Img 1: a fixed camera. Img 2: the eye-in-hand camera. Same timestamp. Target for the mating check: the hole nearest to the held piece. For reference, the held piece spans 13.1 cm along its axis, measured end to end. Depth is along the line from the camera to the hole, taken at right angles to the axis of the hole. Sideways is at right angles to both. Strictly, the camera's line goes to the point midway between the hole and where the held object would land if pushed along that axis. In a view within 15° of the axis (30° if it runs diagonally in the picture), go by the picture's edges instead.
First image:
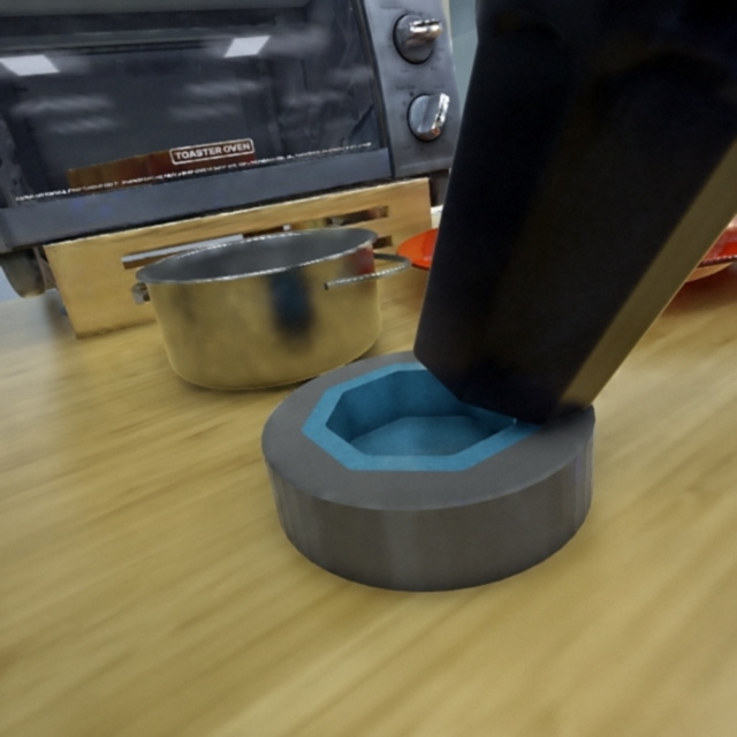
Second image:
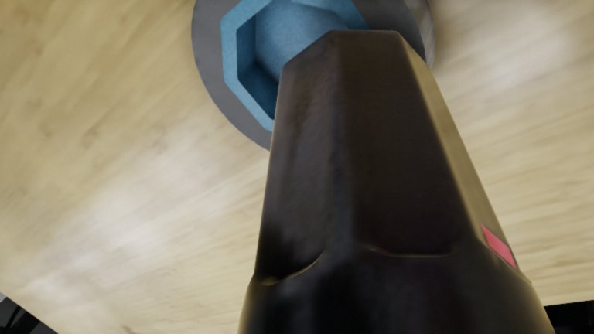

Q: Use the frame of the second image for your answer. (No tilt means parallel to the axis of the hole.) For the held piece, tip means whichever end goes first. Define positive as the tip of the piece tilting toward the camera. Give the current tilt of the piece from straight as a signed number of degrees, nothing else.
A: 2
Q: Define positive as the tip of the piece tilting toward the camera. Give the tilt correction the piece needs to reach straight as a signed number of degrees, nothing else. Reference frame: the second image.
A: -2
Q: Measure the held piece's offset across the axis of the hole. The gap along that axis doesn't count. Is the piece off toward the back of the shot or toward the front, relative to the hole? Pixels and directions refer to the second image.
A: Toward the front
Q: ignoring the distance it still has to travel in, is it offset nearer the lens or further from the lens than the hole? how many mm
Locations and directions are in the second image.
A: nearer the lens, 13.4 mm
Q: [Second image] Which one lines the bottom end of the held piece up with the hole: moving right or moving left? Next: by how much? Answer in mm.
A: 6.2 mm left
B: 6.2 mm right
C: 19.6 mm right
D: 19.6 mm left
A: D
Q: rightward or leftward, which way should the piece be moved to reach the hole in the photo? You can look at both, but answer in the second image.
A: leftward
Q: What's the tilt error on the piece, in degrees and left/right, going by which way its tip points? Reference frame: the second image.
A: 24° left
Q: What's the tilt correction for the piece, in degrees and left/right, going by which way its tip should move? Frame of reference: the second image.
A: 24° right
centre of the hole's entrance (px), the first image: [420, 405]
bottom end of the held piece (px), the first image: [499, 362]
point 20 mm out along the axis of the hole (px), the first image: [414, 342]
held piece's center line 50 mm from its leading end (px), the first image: [575, 191]
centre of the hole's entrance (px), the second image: [299, 71]
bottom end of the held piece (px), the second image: [352, 88]
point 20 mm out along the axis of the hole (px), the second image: [280, 98]
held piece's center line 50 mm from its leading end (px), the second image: [369, 211]
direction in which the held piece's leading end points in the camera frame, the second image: [-0.02, -0.80, 0.60]
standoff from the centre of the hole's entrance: 10.6 mm
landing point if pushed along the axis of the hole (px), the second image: [359, 73]
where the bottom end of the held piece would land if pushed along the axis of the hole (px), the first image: [500, 395]
